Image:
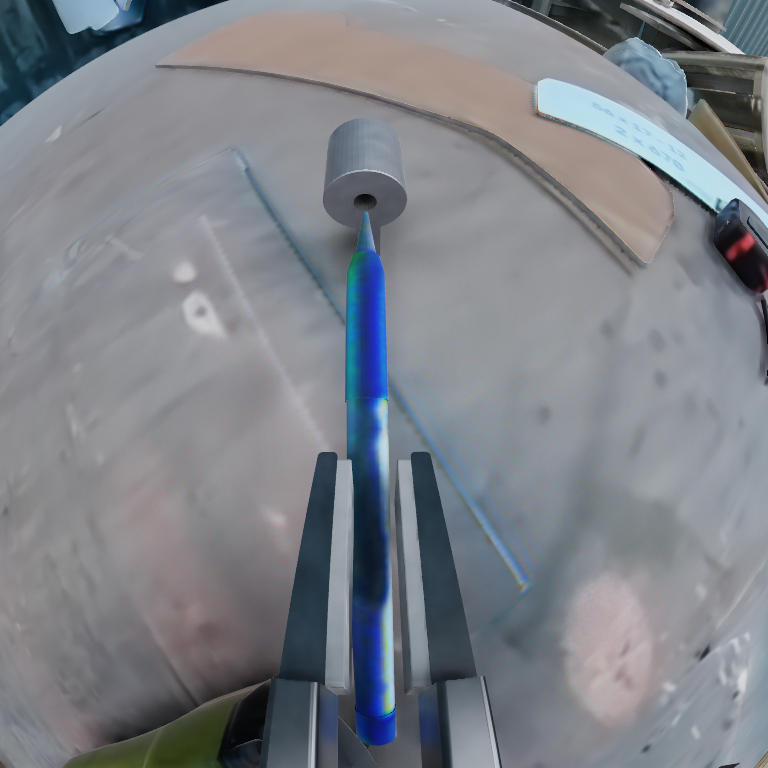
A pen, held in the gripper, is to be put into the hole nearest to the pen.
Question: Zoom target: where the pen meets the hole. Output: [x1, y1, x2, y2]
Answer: [280, 120, 460, 300]
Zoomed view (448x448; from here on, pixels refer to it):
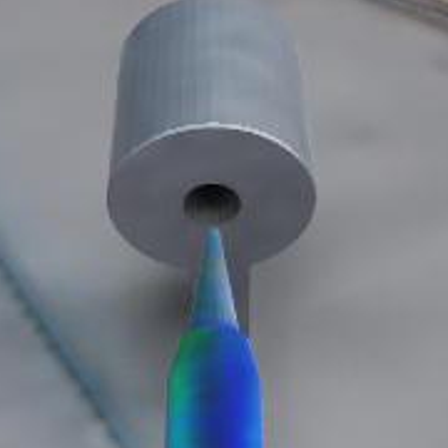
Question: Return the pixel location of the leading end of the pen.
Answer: (213,231)
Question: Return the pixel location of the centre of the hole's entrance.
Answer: (212,204)
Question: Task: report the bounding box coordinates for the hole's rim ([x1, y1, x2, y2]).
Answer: [182, 183, 241, 224]
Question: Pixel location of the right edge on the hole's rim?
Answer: (241,204)
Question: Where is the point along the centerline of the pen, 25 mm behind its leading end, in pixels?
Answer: (213,389)
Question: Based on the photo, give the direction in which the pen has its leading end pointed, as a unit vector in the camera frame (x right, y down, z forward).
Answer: [-0.02, -0.97, 0.25]
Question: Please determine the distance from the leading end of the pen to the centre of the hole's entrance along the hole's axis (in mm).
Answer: 12.2 mm
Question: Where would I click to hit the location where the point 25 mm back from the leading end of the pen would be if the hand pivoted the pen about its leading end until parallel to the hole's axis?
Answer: (216,382)
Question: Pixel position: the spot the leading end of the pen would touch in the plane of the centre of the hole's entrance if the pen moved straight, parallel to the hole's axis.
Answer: (212,172)
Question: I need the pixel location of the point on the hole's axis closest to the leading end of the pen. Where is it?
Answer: (213,264)
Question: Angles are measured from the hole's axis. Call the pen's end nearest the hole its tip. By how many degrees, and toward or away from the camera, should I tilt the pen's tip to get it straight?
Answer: 4 degrees, away from the camera.
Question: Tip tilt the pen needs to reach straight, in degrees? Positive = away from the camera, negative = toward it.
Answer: +4°
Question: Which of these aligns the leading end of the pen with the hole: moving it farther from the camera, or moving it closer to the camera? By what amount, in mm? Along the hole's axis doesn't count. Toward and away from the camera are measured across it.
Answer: Farther, 6.5 mm
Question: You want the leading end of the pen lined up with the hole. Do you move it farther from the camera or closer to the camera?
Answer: Farther
